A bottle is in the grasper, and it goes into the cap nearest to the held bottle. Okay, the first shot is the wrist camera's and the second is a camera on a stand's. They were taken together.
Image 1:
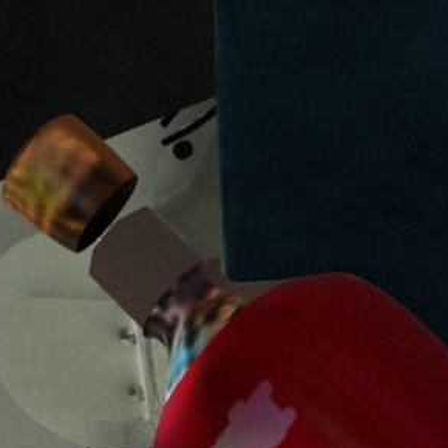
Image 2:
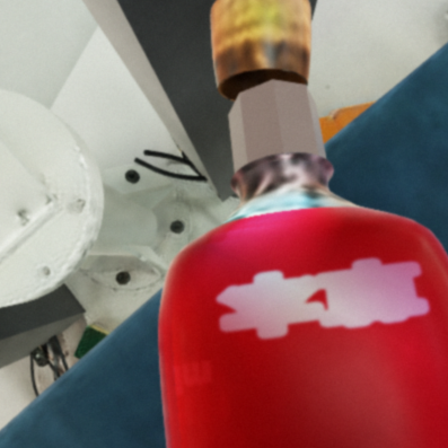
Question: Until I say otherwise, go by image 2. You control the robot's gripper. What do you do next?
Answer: Swing the bottle's back end 5 degrees to the left and 17 degrees away from the viewer, pivoting on its leading end. Shift the bottle 3 mm to the left and 10 mm away from the viewer. Then slide it straight in.
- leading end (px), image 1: [124, 243]
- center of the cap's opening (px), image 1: [106, 215]
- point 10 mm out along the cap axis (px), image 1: [134, 237]
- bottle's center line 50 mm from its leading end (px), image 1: [259, 375]
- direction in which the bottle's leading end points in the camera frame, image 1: [-0.69, -0.68, 0.24]
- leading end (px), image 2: [272, 109]
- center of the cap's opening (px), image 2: [262, 87]
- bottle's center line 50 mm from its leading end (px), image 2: [295, 279]
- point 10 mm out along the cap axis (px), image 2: [263, 120]
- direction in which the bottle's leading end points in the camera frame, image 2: [-0.09, -0.94, 0.33]
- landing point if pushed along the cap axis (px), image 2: [271, 74]
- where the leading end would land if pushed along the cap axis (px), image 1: [94, 219]

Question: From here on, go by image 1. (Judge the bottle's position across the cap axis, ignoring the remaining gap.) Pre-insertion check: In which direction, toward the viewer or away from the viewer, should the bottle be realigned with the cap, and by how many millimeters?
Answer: Away from the viewer, 10 mm

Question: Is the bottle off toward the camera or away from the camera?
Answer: toward the camera
